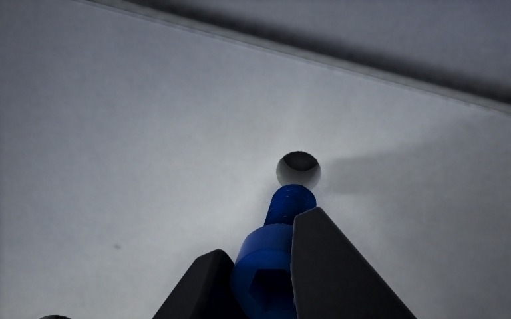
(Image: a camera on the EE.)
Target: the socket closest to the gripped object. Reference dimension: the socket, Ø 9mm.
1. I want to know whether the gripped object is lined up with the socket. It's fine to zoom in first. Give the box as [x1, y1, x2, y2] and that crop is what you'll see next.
[180, 99, 400, 319]
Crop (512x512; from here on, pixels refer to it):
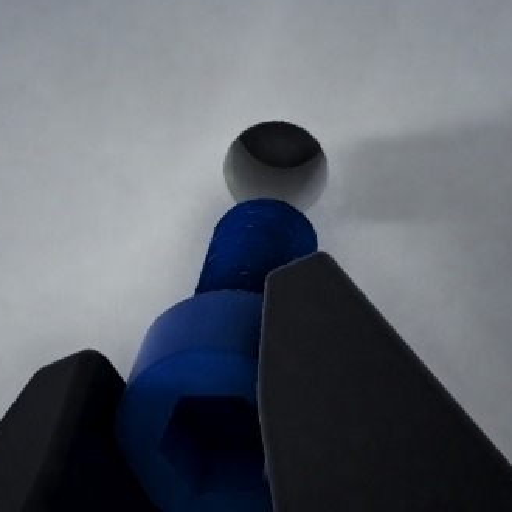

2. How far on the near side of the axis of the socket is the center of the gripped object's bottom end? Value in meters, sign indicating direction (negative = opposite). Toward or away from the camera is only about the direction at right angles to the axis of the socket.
-0.0017

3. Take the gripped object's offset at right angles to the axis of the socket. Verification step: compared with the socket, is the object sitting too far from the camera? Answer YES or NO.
YES

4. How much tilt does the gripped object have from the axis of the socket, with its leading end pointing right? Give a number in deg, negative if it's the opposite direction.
2

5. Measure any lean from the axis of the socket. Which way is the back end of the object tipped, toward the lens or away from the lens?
Away from the lens

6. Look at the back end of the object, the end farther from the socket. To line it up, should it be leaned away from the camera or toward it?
Toward it
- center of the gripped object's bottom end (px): [265, 242]
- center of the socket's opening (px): [275, 171]
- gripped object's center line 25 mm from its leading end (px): [226, 415]
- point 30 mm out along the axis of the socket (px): [252, 317]
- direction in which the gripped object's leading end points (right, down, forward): [0.16, -0.36, 0.92]
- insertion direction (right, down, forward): [0.12, -0.30, 0.94]
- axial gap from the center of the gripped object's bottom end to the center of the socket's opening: 0.0126 m
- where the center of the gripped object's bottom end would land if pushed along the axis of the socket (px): [274, 188]
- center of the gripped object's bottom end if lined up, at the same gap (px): [267, 223]
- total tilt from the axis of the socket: 4°
